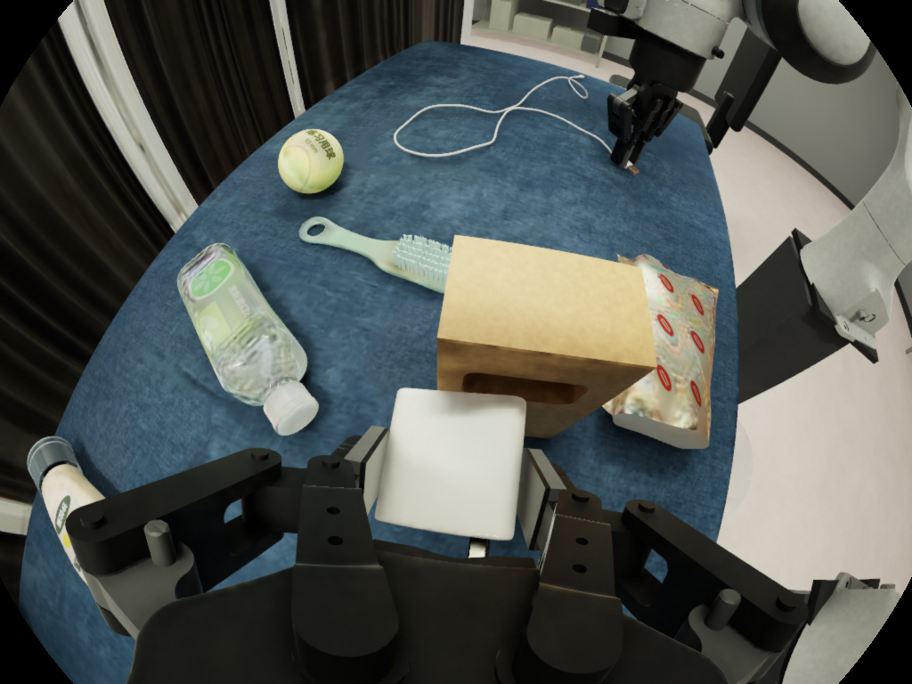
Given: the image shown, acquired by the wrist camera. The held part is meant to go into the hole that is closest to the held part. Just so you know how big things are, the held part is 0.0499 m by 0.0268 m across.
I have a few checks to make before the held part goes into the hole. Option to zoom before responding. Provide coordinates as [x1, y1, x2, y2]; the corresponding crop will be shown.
[280, 250, 670, 640]
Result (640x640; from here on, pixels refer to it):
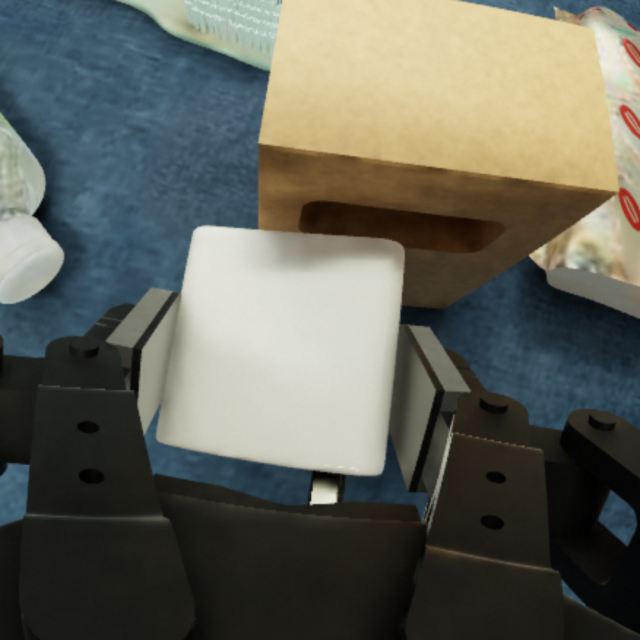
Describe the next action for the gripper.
Roll the held part 12.9° clockwise, as seen from its tail end. Shift the held part 23.9 mm right and 3.3 mm farther from the camera. Then guide it straight in.
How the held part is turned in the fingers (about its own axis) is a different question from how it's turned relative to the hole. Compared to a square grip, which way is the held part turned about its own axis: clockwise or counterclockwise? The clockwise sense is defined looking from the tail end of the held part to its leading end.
Counterclockwise
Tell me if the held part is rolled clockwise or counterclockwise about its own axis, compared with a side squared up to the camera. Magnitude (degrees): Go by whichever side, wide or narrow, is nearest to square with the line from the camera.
11.1° counterclockwise
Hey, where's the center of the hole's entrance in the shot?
(400, 230)
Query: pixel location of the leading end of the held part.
(301, 248)
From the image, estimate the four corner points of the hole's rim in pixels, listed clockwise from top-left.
(304, 197), (514, 223), (475, 255), (296, 234)
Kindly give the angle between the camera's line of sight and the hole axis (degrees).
71.1
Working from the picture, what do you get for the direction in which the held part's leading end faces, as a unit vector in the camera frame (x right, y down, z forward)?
[0.13, -0.89, 0.43]
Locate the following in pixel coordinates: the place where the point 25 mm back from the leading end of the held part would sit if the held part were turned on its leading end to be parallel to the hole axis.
(288, 350)
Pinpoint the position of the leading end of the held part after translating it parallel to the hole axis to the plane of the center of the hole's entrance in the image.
(304, 217)
